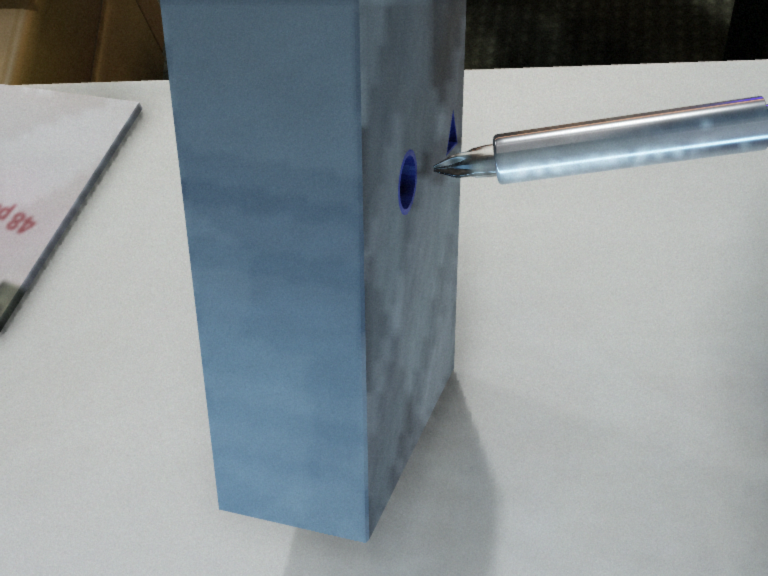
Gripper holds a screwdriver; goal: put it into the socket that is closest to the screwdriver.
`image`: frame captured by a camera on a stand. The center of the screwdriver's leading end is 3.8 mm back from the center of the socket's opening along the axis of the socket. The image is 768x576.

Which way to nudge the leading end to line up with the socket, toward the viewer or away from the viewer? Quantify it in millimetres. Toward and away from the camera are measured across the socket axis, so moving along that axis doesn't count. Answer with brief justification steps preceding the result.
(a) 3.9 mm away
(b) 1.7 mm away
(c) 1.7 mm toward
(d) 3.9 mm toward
Leading end at (433, 168), socket at (407, 182)
Gap along the axis ≈ 3.8 mm
Pushed straight in, it lands at (414, 167)
Its miss has a component of 5.4 px away from the viewer
Scale that way ≈ 1.39 px/mm
Offset = 5.4 / 1.39 = 3.9 mm
=> d
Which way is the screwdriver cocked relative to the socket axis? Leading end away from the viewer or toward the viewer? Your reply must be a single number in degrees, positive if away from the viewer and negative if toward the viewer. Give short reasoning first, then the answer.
If it were straight, the screwdriver would be seen about 76° from end-on
It's seen about 81° from end-on
Its tail end leans 81 - 76 = 5° away from the viewer, so its leading end points toward the viewer
=> -5
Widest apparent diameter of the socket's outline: 54 px
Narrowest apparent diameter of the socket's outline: 15 px
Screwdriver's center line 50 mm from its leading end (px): (704, 131)
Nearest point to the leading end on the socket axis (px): (427, 184)
